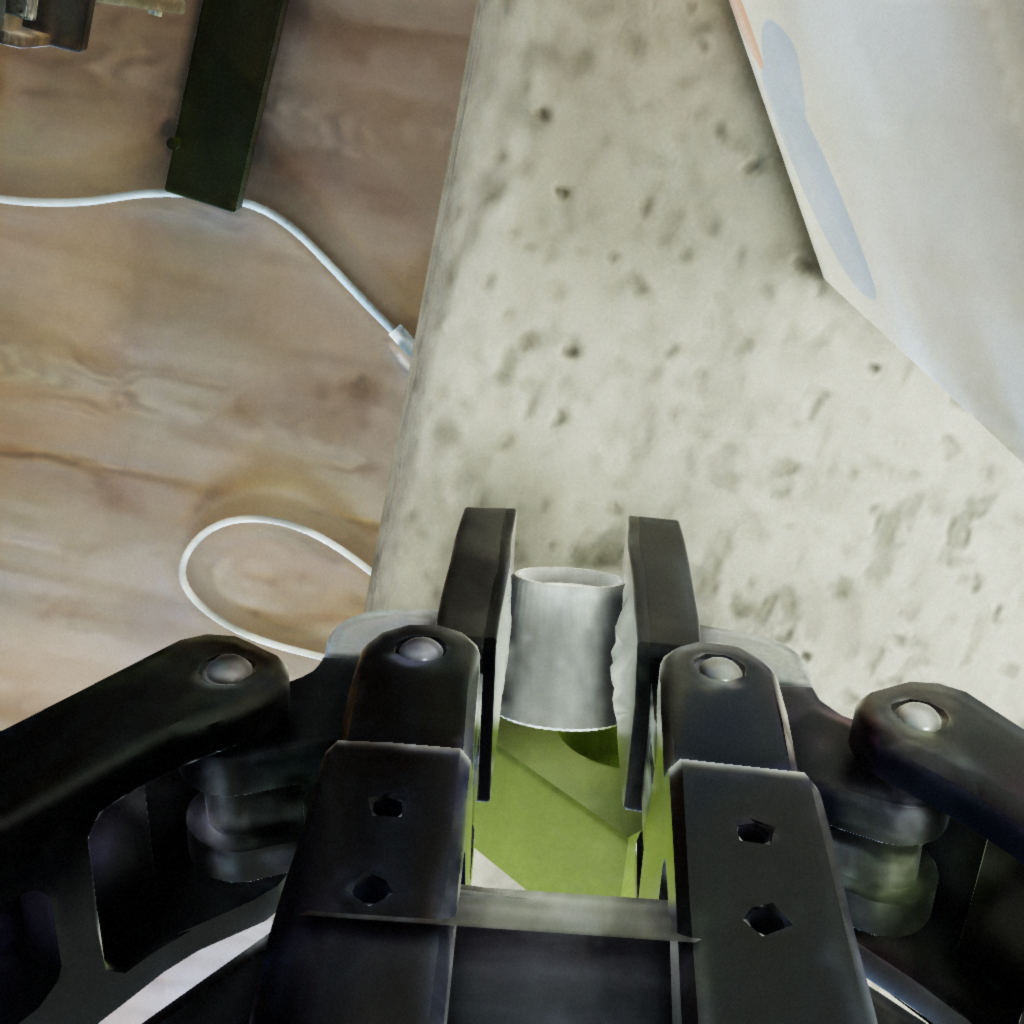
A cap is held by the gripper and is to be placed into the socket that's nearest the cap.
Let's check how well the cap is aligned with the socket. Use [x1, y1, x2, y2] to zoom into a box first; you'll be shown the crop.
[260, 480, 780, 1000]
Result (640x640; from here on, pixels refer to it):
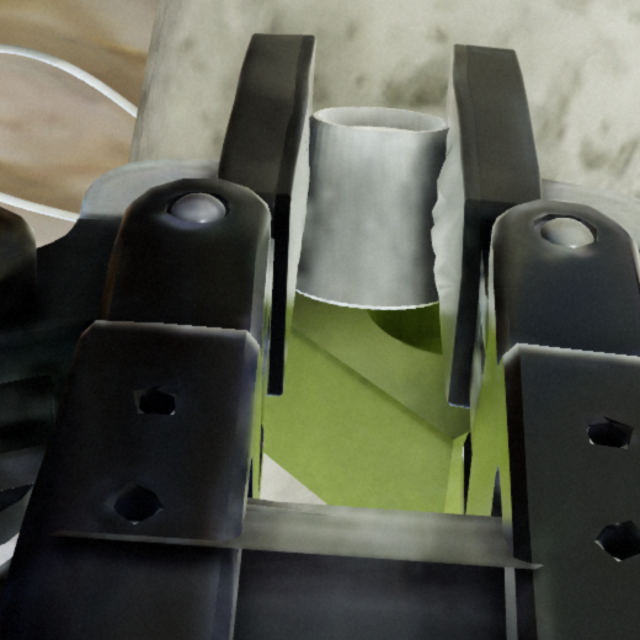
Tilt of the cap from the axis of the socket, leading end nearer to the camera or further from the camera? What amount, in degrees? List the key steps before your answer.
If it were straight, the cap would be seen about 59° from end-on
It's seen about 74° from end-on
Its back end leans 74 - 59 = 15° further from the camera, so its leading end points nearer to the camera
Answer: nearer, 15°
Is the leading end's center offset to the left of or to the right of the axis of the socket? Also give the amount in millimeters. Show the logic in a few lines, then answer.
Leading end at (368, 285), socket at (452, 307)
Gap along the axis ≈ 7.9 mm
Pushed straight in, it lands at (362, 348)
Its miss has a component of 85.1 px to the left
Scale that way ≈ 9.03 px/mm
Offset = 85.1 / 9.03 = 9.4 mm
Answer: left, 9.4 mm
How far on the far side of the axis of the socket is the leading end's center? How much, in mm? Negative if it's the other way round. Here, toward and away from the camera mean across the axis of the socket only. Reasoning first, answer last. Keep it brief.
Leading end at (368, 285), socket at (452, 307)
Gap along the axis ≈ 7.9 mm
Pushed straight in, it lands at (362, 348)
Its miss has a component of 53.2 px nearer to the camera
Scale that way ≈ 4.92 px/mm
Offset = 53.2 / 4.92 = 10.8 mm
Answer: -10.8
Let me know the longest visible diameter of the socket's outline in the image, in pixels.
179 px
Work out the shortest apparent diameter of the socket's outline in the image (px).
92 px
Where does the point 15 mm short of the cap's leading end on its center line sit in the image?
(378, 146)
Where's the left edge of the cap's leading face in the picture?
(283, 278)
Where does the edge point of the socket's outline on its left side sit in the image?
(364, 295)
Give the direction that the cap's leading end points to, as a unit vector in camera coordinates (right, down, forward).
[-0.06, 0.99, 0.12]
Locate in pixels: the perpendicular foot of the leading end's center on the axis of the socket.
(460, 247)
